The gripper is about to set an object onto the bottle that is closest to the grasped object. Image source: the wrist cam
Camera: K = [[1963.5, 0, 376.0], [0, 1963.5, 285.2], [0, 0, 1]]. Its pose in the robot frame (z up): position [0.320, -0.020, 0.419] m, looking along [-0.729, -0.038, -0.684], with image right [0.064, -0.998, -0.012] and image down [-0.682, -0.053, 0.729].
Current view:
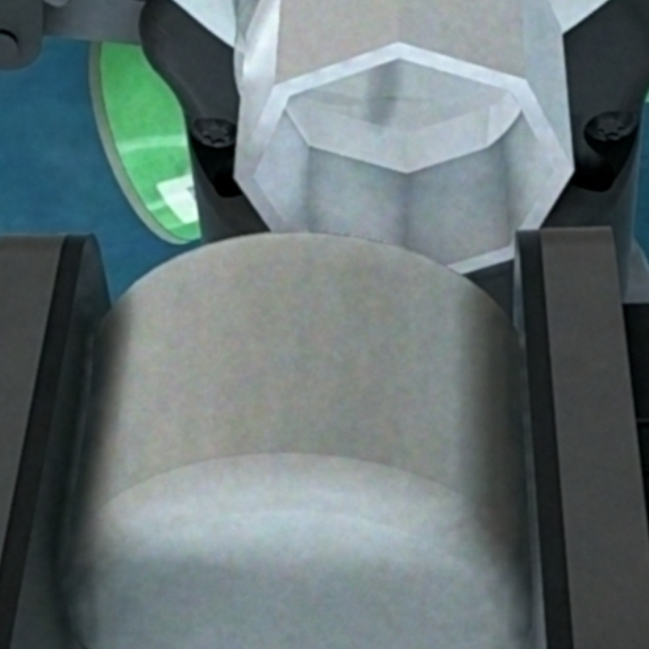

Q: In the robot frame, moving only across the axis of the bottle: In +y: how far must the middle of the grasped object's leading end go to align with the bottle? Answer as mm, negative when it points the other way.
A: -6.4
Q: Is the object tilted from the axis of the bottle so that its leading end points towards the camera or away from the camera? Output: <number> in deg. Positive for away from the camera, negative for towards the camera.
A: 0
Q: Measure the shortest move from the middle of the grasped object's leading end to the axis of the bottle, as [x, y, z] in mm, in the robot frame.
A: [4.3, -6.4, 0.0]
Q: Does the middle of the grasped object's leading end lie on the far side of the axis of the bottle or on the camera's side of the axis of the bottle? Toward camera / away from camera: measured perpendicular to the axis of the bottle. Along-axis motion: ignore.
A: Far side
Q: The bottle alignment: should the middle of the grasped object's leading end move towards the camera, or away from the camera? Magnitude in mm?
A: Towards, 4.1 mm
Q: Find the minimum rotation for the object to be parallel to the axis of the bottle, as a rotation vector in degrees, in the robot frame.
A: [0, 0, 0]
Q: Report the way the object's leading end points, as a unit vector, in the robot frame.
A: [0.00, -0.01, -1.00]
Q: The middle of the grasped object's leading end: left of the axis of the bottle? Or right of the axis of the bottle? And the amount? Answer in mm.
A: Left, 6.6 mm
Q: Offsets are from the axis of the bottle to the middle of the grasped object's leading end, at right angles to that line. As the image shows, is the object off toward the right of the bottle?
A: No
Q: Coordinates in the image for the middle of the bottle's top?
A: (403, 175)
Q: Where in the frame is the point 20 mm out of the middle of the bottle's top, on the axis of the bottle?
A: (402, 369)
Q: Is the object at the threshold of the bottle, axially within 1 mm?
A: No
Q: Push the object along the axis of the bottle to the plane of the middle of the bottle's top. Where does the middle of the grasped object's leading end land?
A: (318, 209)
